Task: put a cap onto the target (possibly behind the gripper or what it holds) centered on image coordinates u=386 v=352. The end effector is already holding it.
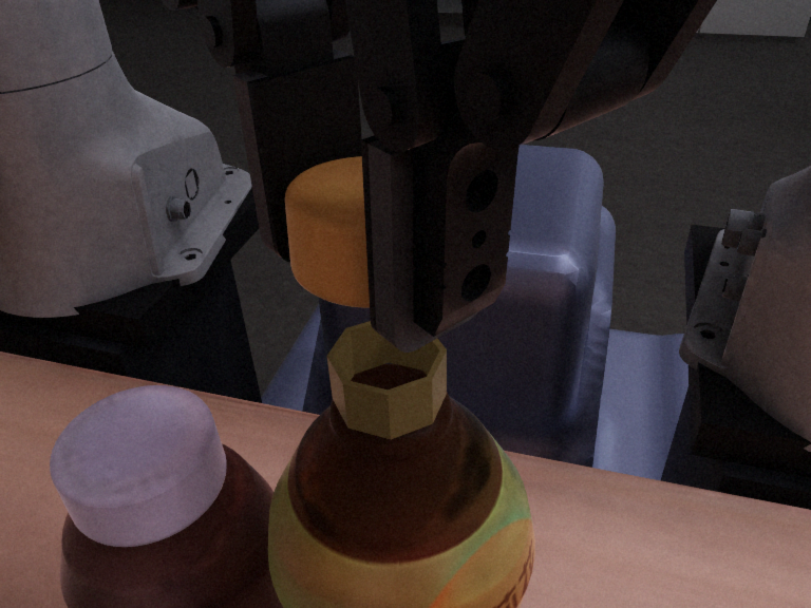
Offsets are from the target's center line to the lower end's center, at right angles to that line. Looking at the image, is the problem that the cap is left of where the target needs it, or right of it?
It's left of it.

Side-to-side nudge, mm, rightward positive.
1.7 mm

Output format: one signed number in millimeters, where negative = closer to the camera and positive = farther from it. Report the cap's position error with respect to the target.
-0.9

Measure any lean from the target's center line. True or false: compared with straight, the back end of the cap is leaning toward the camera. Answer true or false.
false

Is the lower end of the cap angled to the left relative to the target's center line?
yes

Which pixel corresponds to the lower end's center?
(372, 264)

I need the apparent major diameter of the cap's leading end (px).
161 px

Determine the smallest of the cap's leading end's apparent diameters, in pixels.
84 px

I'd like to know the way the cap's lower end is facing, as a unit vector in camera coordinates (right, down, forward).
[-0.01, 0.82, 0.57]

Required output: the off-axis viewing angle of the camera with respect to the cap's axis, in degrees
58°

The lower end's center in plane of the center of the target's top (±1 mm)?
no

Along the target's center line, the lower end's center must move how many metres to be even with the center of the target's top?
0.0235 m

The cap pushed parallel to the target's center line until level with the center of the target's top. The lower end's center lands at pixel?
(378, 356)
